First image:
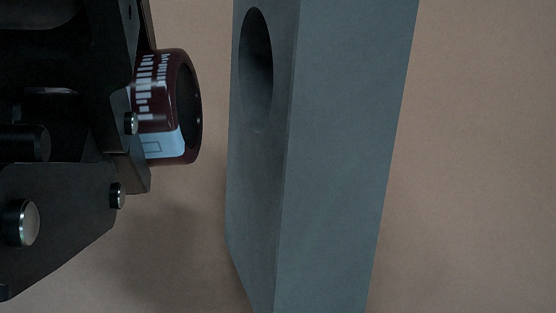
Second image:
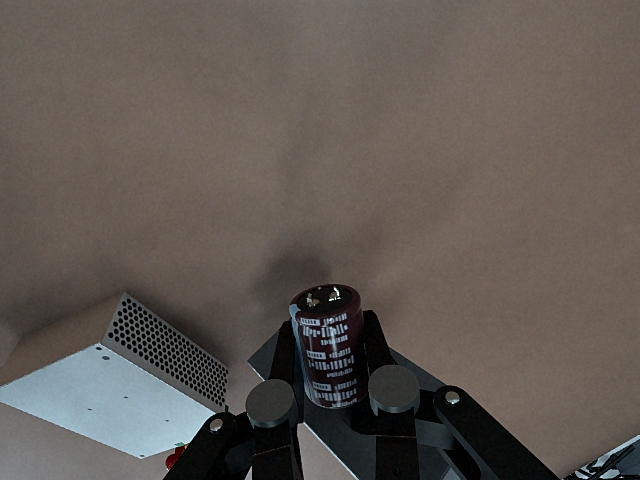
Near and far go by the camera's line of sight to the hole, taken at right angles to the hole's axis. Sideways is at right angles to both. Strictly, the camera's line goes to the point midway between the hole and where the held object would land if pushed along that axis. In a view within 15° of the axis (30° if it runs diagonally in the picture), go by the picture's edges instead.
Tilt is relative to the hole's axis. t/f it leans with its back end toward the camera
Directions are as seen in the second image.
false

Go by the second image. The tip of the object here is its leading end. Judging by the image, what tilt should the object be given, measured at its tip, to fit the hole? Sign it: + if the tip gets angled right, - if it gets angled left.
17.2°

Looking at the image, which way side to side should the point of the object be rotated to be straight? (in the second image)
Right

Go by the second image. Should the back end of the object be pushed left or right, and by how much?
Left, 17.2°

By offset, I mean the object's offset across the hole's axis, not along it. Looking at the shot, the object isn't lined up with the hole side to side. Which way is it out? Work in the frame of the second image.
Left

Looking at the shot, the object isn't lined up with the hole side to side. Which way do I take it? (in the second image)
Right

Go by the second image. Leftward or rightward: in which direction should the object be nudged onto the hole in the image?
Rightward
